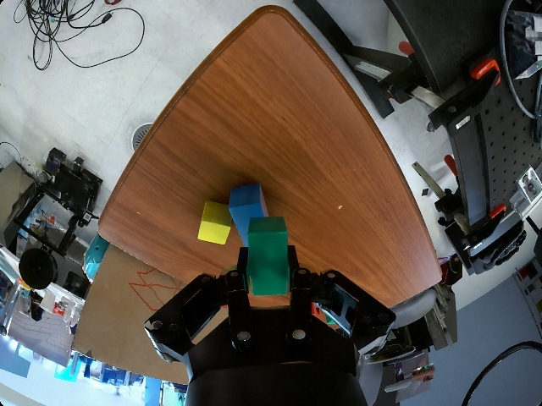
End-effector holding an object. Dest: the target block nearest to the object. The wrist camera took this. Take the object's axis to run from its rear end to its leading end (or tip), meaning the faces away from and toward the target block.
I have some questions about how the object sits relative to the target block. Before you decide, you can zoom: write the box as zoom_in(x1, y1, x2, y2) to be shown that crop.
zoom_in(200, 180, 350, 330)
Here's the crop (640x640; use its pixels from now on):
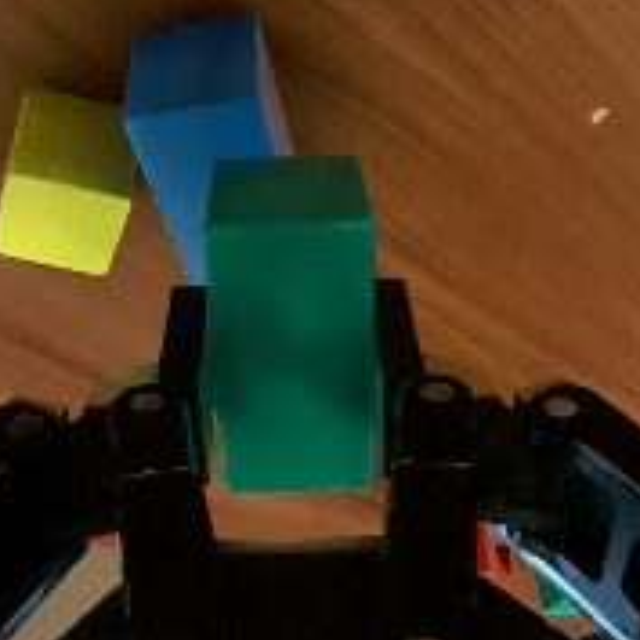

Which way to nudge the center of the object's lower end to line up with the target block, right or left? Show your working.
Leading end at (289, 289), target block at (223, 206)
Gap along the axis ≈ 23.6 mm
Pushed straight on, it lands at (286, 204)
Its miss has a component of 62.8 px right
Scale that way ≈ 4.53 px/mm
Offset = 62.8 / 4.53 = 13.9 mm
=> Left

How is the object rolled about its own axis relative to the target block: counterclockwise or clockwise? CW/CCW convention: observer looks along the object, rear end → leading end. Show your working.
Across its leading end, its midline runs from (219, 291) to (360, 286)
Matched to the target block, that would run from (221, 302) to (359, 276)
So it's rolled about 10° clockwise
=> Clockwise

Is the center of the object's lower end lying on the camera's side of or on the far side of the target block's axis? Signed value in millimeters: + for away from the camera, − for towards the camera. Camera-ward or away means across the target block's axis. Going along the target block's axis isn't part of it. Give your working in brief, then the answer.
Leading end at (289, 289), target block at (223, 206)
Gap along the axis ≈ 23.6 mm
Pushed straight on, it lands at (286, 204)
Its miss has a component of 1.3 px towards the camera
Scale that way ≈ 3.06 px/mm
Offset = 1.3 / 3.06 = 0.4 mm
=> -0.4

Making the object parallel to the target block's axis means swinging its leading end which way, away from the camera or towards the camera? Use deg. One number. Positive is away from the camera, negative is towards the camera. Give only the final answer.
-23

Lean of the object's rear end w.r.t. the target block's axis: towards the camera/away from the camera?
Towards
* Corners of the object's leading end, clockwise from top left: (210, 156), (359, 151), (360, 403), (228, 408)
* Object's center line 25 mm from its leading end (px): (292, 356)
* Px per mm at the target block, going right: 4.5
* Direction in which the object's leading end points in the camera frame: [-0.03, -0.32, 0.95]
